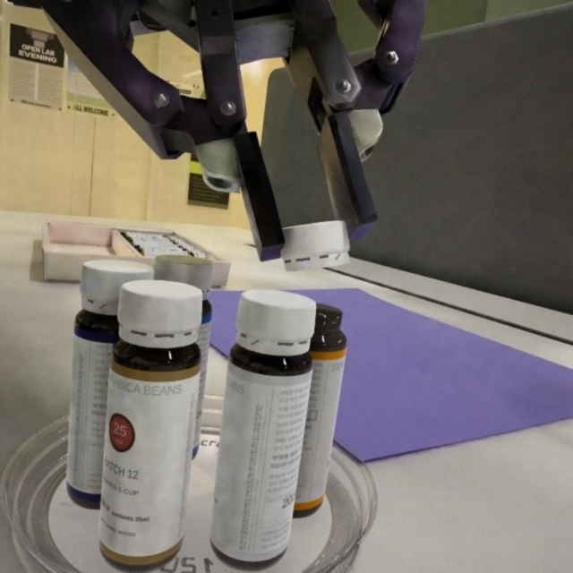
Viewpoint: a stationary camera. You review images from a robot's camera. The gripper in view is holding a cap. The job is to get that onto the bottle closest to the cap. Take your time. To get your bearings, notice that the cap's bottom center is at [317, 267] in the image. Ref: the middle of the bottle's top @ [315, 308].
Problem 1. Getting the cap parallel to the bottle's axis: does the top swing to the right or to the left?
right

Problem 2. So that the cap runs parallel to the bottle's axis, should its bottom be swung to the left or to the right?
left

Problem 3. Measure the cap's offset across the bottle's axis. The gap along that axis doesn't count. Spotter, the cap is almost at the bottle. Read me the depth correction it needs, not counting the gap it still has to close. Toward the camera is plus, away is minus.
-4.0 mm

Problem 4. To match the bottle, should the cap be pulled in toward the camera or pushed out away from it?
Pushed out

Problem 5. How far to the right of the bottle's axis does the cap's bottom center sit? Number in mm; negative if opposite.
-1.1

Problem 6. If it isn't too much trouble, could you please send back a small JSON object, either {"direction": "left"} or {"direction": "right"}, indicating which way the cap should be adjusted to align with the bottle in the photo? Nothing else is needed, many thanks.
{"direction": "right"}

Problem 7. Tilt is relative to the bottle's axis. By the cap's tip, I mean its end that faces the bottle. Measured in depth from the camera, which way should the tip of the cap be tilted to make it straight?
Away from the camera

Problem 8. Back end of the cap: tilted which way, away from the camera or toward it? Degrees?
Away from the camera, 5°
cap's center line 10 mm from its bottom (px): [313, 236]
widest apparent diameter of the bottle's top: 55 px
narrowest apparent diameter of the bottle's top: 12 px
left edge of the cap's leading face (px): [285, 271]
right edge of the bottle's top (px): [342, 312]
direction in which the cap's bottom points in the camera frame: [0.14, 0.99, 0.07]
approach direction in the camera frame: [-0.12, 0.98, 0.18]
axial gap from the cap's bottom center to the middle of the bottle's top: 14.4 mm
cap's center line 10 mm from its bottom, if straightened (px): [321, 236]
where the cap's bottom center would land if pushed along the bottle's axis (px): [311, 310]
